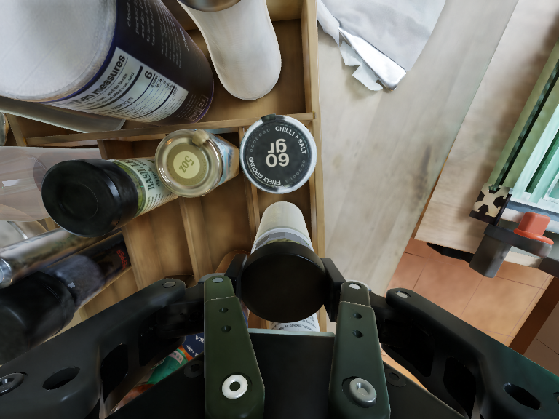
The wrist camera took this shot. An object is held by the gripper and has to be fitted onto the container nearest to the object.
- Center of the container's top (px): (282, 266)
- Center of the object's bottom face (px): (283, 276)
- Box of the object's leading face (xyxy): [242, 241, 325, 307]
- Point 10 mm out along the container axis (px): (282, 273)
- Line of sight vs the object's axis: 40°
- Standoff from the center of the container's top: 16.5 mm
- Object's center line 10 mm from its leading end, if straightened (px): (283, 286)
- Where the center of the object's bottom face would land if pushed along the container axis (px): (283, 263)
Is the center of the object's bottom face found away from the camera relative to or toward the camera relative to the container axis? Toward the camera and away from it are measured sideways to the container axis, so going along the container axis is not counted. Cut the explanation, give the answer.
Toward
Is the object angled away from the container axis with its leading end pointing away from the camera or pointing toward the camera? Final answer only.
Toward
